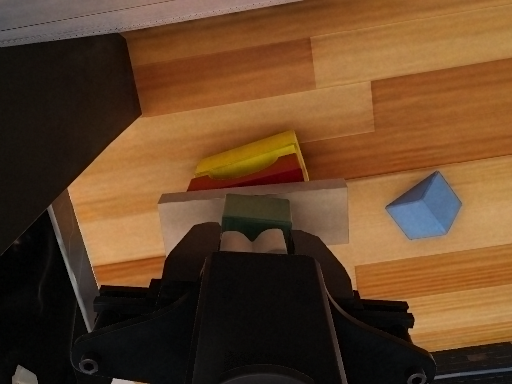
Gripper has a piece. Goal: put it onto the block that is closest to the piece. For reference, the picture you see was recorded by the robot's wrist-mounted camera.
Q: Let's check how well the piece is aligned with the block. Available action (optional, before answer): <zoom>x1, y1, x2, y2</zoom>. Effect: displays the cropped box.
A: <zoom>160, 200, 320, 360</zoom>
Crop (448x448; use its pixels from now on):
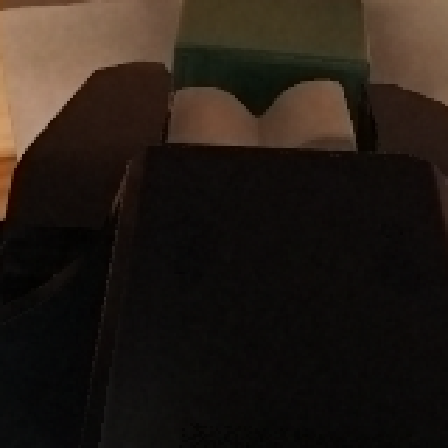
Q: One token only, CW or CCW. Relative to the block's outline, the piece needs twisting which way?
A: CW
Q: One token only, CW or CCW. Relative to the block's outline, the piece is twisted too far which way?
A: CCW
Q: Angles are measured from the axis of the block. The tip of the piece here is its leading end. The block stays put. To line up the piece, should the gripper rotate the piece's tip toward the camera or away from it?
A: Rotate the tip 8° toward the camera.
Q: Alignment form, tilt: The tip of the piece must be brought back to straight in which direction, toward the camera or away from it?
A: The tip must be brought back 8° toward the camera.
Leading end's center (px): (260, 162)
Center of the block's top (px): (261, 143)
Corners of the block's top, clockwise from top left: (174, 44), (370, 65), (344, 237), (157, 219)
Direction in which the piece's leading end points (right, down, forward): [-0.02, -0.21, 0.98]
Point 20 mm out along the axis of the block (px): (261, 211)
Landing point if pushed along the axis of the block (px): (260, 141)
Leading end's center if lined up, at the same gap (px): (261, 165)
